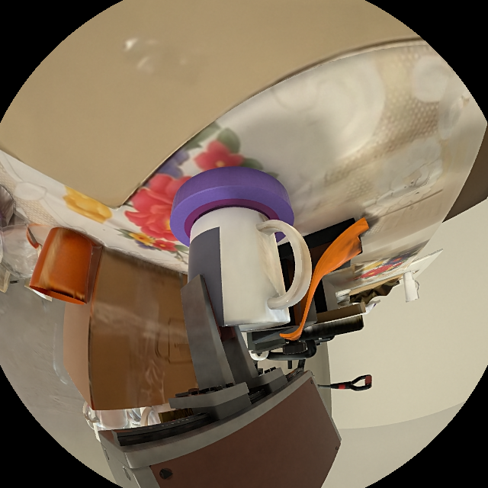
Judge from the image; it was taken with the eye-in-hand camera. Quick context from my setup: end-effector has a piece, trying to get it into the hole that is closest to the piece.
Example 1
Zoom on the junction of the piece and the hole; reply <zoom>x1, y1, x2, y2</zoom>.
<zoom>150, 160, 370, 380</zoom>
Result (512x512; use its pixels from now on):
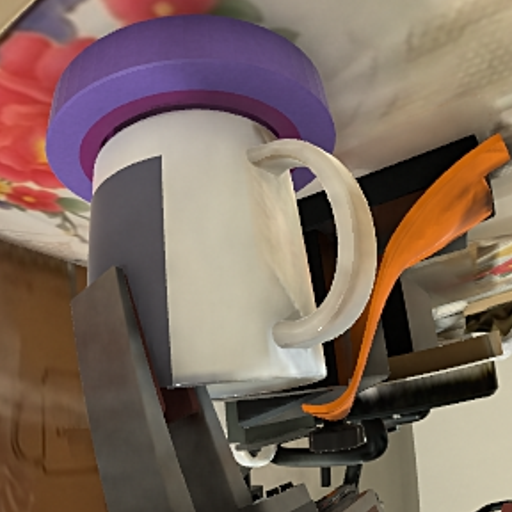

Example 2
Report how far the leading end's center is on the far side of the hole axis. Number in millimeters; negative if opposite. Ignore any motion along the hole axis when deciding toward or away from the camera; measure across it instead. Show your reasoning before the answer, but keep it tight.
Leading end at (190, 165), hole at (191, 163)
Gap along the axis ≈ 3.1 mm
Pushed straight in, it lands at (190, 158)
Its miss has a component of 4.6 px toward the camera
Scale that way ≈ 1.21 px/mm
Offset = 4.6 / 1.21 = 3.8 mm
Answer: -3.8

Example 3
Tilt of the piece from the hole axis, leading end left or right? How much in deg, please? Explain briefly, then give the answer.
Leading end at (190, 165)
50 mm back along its center line: (198, 276)
If it were straight, that would be at (195, 278)
The difference has a component of 3.0 px right
At about 2.66 px/mm, that's 3.0 / 2.66 = 1.1 mm
Its rear end leans asin(1.1 / 50) = 1° that way, so its leading end points left
Answer: 1° left
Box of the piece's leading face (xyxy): [101, 106, 277, 207]
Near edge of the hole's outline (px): (189, 103)
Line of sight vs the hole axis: 58°
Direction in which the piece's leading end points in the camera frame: [-0.09, -0.87, 0.49]
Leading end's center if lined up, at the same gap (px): (191, 169)
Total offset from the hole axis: 3.8 mm
